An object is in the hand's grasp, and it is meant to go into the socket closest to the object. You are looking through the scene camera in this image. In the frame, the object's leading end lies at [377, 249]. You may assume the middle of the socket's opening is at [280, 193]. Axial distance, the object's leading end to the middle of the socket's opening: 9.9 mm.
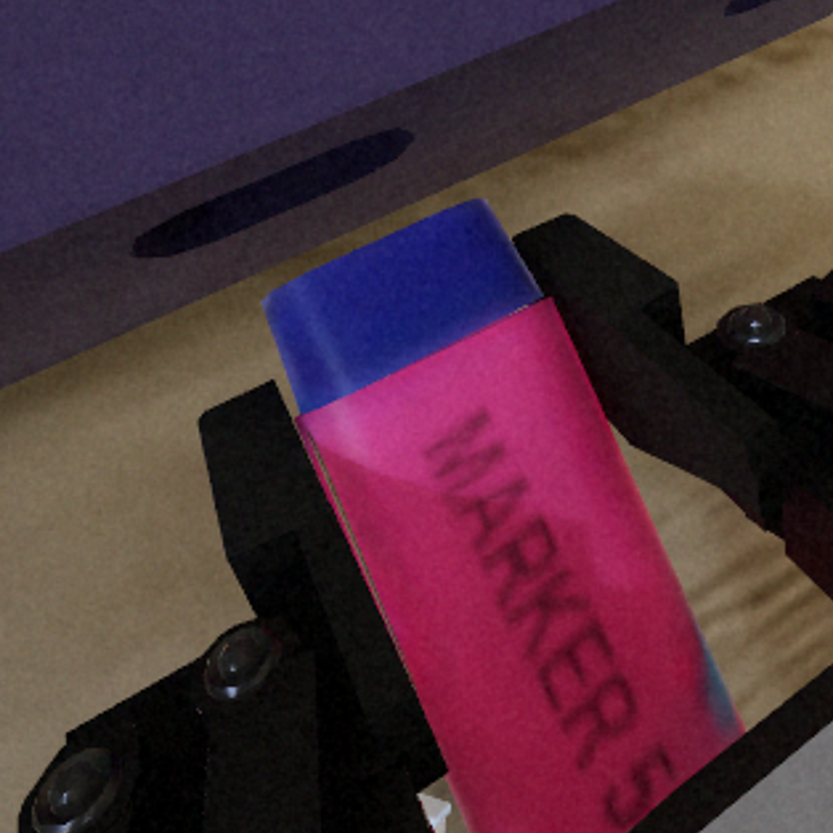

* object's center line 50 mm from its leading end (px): [611, 742]
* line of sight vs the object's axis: 82.8°
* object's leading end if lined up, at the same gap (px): [321, 282]
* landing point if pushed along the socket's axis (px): [334, 158]

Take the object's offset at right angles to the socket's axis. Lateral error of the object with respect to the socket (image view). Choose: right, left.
Right

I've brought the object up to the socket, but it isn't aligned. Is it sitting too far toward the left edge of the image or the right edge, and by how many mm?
The right edge, 6.1 mm

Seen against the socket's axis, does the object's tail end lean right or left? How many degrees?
0.0°

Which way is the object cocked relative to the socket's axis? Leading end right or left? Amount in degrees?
0.0°

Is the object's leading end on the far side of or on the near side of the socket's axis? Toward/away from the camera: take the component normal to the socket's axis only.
near side

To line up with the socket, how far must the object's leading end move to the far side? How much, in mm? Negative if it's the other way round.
4.9
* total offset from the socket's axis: 7.8 mm
